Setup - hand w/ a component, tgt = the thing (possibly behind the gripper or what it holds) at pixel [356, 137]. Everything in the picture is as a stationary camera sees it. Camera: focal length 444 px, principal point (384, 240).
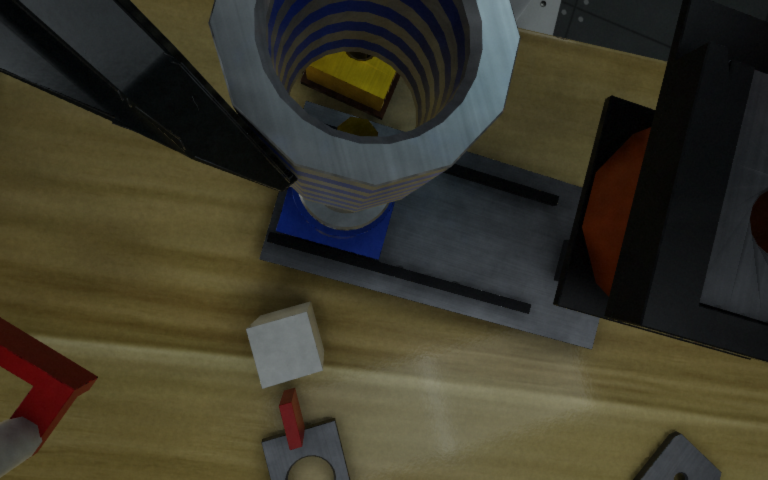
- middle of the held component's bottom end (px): (352, 117)
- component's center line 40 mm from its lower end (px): (369, 42)
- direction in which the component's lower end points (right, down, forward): [-0.14, 0.03, 0.99]
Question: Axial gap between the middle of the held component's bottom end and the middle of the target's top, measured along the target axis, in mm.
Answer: Unclear from nearly end-on: about 10 to 23 mm. A side view would settle it.
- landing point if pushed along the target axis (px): (350, 130)
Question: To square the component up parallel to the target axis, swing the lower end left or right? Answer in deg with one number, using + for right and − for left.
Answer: 1
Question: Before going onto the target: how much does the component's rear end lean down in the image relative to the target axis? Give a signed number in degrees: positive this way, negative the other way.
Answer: 0
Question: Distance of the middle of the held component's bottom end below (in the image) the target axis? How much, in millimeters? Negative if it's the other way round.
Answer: -2.0
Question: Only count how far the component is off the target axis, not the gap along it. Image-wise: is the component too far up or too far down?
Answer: Too far up
